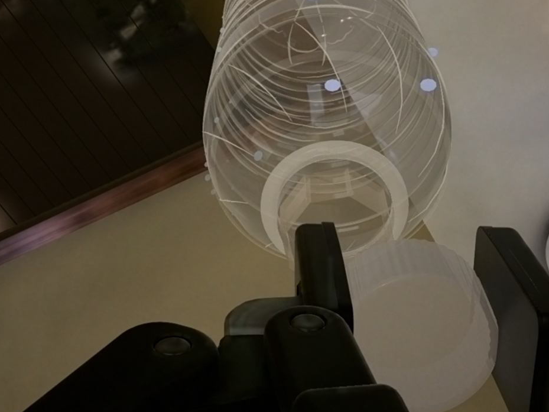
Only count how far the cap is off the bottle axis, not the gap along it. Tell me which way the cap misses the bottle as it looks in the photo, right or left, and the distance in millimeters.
Right, 11 millimeters
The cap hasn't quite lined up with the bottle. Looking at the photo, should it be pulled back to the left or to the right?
It should be pulled back to the left.
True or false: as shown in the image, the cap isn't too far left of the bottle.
True
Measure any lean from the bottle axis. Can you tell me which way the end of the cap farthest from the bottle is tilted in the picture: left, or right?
Right
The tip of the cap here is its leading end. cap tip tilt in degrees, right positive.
-2
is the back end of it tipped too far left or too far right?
right
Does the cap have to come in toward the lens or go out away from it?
in
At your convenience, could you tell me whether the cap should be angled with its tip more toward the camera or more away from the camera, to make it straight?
Toward
